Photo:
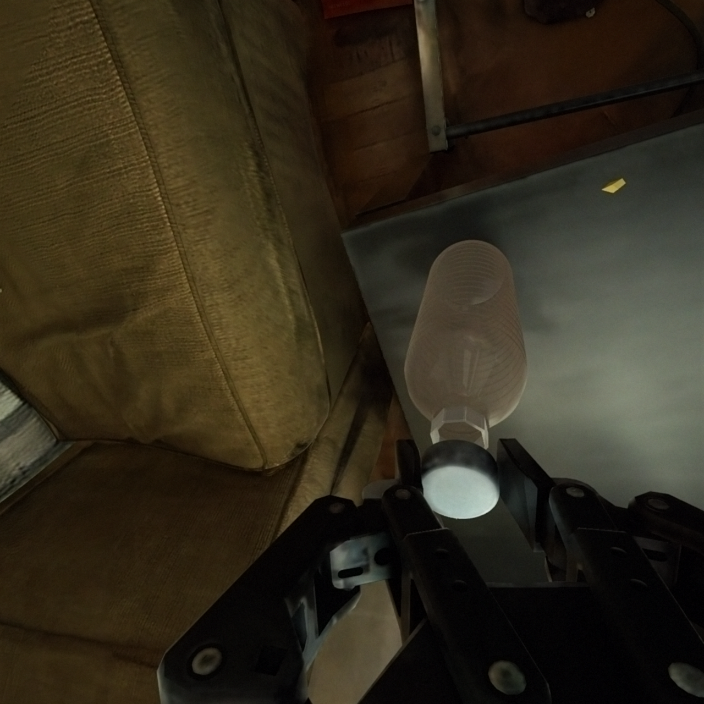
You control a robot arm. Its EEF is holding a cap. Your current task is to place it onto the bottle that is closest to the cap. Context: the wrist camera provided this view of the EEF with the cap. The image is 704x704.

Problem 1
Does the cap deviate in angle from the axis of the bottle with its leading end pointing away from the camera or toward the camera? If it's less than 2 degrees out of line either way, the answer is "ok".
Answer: ok
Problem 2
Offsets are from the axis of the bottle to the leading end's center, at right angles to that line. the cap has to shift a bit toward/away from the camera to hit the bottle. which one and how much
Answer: away, 1.9 mm
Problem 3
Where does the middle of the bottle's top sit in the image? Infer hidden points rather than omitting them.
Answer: (458,440)
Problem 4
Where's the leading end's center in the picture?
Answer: (457,467)
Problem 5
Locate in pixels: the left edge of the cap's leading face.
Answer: (419,463)
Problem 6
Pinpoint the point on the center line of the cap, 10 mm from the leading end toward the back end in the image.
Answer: (456,487)
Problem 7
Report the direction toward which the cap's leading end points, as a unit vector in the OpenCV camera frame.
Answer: [0.23, -0.51, 0.83]
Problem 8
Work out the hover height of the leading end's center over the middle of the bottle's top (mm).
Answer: 17.6
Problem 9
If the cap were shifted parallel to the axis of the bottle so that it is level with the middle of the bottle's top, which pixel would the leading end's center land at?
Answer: (458,437)
